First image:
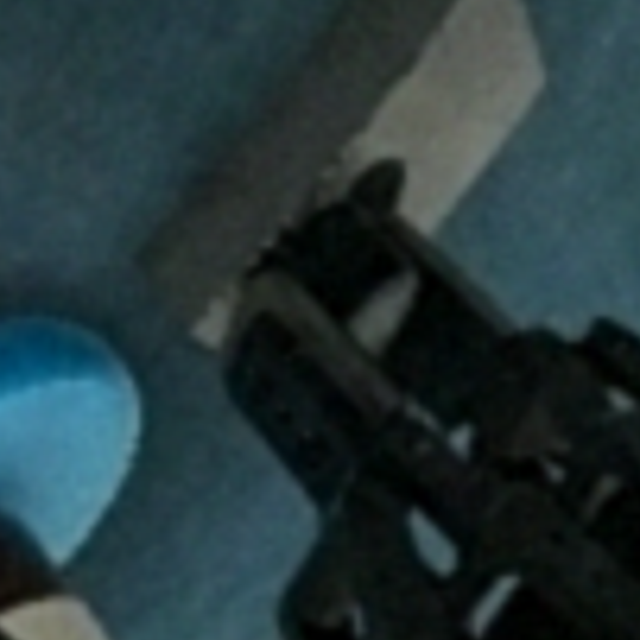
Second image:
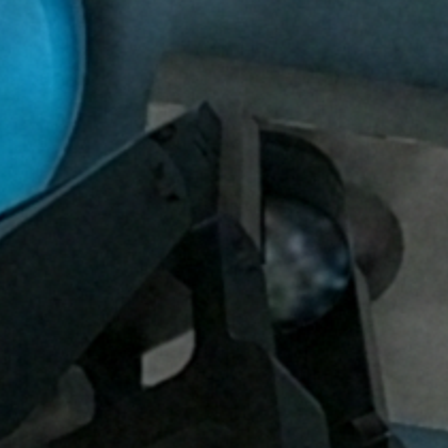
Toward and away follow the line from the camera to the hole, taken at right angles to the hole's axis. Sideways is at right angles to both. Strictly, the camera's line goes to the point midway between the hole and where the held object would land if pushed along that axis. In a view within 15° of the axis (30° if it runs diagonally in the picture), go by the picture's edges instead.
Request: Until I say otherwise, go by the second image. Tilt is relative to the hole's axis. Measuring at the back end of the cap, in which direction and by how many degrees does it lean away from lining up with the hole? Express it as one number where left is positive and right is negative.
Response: -2°
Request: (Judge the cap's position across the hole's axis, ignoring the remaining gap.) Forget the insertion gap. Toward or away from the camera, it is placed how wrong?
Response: Too much toward the camera
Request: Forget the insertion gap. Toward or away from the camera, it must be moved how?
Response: Away from the camera
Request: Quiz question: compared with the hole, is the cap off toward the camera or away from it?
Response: Toward it
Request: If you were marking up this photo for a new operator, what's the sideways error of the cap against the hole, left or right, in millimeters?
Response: Left, 10.3 mm
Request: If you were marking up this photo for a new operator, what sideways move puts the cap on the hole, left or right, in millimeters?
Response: Right, 10.3 mm
